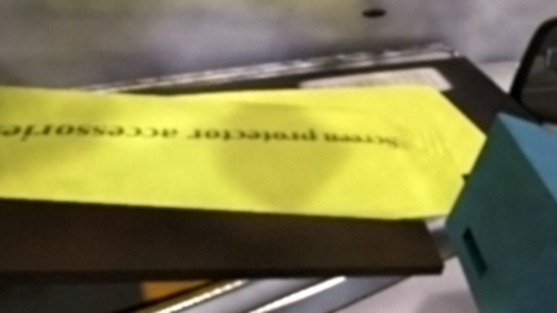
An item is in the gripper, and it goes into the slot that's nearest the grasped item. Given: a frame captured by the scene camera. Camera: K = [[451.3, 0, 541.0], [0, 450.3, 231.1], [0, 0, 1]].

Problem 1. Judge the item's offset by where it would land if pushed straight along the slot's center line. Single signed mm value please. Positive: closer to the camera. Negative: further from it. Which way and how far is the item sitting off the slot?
4

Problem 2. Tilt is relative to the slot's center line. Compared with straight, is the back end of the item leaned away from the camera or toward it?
Away from the camera

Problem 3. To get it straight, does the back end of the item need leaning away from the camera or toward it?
Toward the camera

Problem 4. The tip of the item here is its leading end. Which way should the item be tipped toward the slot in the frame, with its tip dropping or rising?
dropping

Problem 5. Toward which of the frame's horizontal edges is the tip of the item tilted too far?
Toward the top edge

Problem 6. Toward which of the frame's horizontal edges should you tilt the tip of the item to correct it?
Toward the bottom edge
